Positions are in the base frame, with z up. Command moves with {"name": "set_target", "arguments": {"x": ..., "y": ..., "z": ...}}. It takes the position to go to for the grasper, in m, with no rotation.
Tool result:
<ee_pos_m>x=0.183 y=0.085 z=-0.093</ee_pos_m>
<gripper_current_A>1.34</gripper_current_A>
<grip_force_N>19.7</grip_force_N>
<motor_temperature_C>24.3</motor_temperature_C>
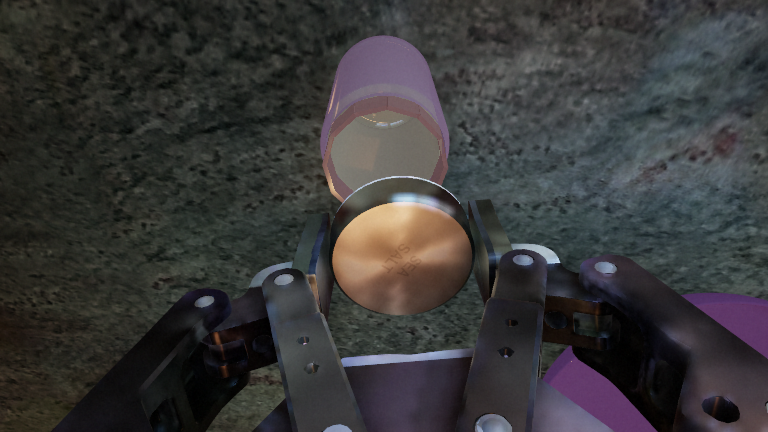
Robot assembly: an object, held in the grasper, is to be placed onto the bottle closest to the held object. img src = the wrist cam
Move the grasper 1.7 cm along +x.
{"name": "set_target", "arguments": {"x": 0.200, "y": 0.085, "z": -0.093}}
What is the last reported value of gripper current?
1.34 A
